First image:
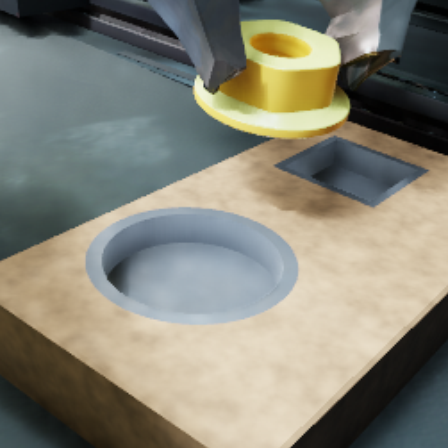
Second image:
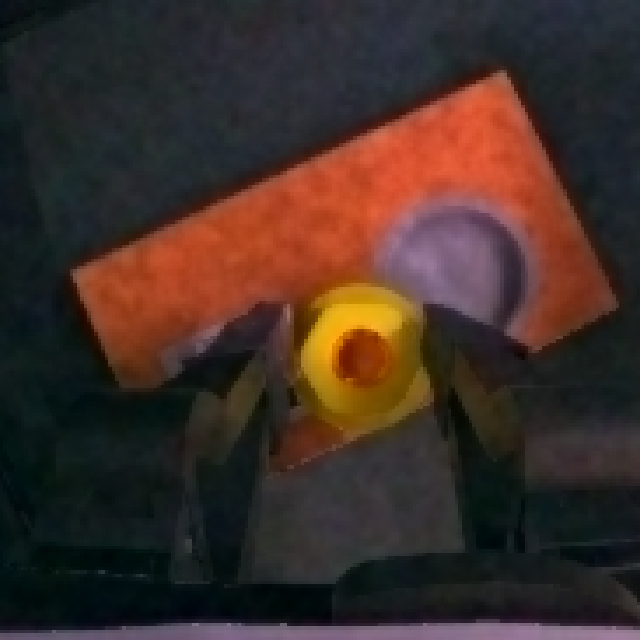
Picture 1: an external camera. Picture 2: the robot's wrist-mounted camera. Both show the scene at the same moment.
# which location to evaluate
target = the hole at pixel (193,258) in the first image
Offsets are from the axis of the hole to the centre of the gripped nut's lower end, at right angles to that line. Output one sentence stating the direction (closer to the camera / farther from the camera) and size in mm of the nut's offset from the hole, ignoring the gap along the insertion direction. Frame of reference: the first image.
The nut is 27.8 mm farther from the camera.
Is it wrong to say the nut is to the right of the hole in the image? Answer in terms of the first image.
No
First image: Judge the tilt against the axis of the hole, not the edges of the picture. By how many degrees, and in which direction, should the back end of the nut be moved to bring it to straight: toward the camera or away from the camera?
5°, away from the camera
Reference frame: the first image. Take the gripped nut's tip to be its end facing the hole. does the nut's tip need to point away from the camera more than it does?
no
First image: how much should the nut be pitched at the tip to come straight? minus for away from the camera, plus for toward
+5°
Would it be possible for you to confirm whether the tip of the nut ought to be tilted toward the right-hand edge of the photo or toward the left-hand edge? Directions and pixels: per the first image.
It ought to be tilted toward the right-hand edge.
